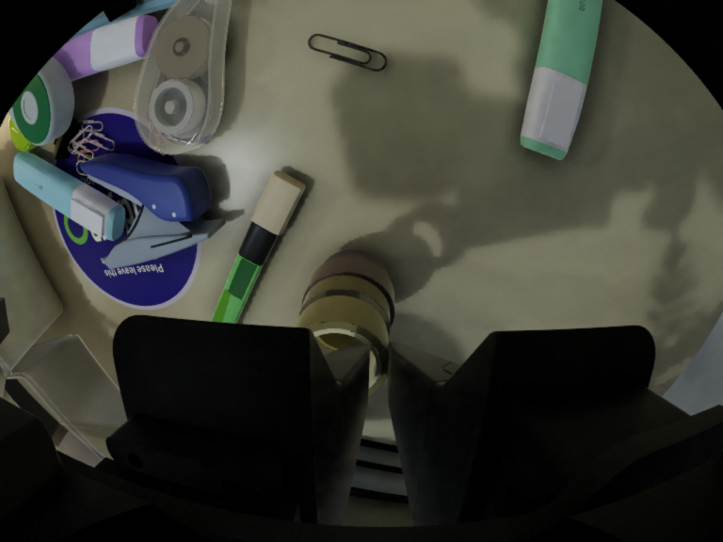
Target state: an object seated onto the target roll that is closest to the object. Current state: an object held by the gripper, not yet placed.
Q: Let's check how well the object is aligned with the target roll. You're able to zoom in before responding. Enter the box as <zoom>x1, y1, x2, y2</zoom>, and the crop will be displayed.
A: <zoom>230, 200, 430, 400</zoom>
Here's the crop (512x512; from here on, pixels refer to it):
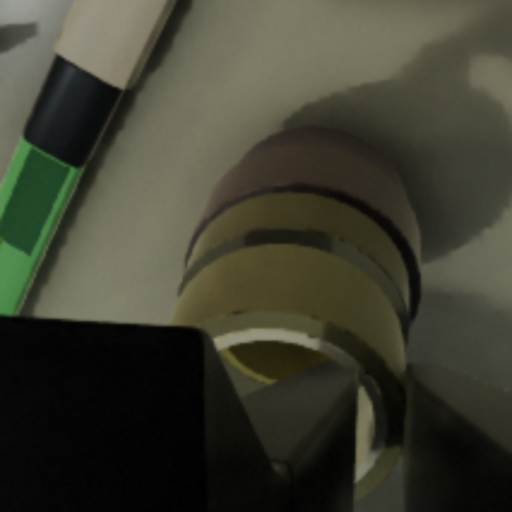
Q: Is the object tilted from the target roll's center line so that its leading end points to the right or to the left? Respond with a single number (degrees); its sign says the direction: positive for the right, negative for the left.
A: -1
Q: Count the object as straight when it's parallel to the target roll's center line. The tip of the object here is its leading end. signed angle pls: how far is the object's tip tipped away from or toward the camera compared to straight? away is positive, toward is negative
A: +7°
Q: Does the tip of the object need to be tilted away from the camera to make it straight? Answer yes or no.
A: no
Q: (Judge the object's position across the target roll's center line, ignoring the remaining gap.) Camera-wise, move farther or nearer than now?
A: Farther
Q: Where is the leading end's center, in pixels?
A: (285, 348)
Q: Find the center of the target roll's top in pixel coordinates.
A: (290, 328)
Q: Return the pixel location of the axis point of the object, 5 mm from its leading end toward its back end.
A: (282, 368)
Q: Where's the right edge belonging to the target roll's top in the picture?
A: (407, 348)
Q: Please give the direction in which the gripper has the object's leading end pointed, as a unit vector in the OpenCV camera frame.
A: [0.03, -0.37, 0.93]
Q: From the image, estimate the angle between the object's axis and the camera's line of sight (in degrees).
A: 33
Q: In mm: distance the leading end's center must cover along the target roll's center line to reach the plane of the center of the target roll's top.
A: 14.5 mm
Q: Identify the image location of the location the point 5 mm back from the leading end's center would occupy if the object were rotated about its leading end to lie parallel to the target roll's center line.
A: (281, 371)
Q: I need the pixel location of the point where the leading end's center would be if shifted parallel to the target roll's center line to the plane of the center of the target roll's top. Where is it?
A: (295, 288)
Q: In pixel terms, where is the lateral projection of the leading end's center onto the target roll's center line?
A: (279, 389)
